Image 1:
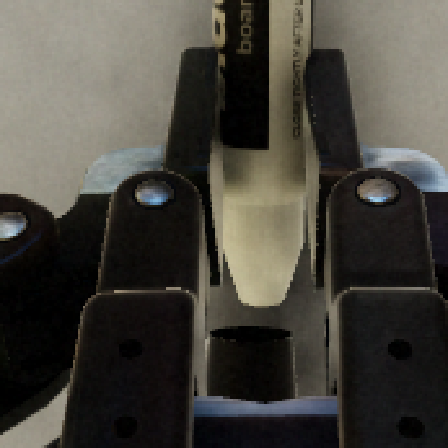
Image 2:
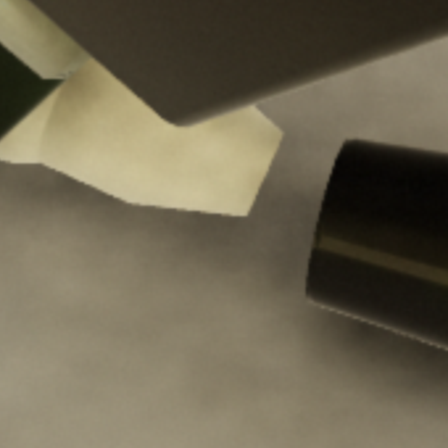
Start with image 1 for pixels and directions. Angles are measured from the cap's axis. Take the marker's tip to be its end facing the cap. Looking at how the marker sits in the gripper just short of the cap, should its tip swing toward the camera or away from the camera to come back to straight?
Its tip should swing 14° toward the camera.

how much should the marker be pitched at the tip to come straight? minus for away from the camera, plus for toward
+14°

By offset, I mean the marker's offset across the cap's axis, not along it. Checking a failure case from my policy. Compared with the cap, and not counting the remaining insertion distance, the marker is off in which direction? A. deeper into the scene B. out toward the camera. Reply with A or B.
B

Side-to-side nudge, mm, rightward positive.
-1.9 mm
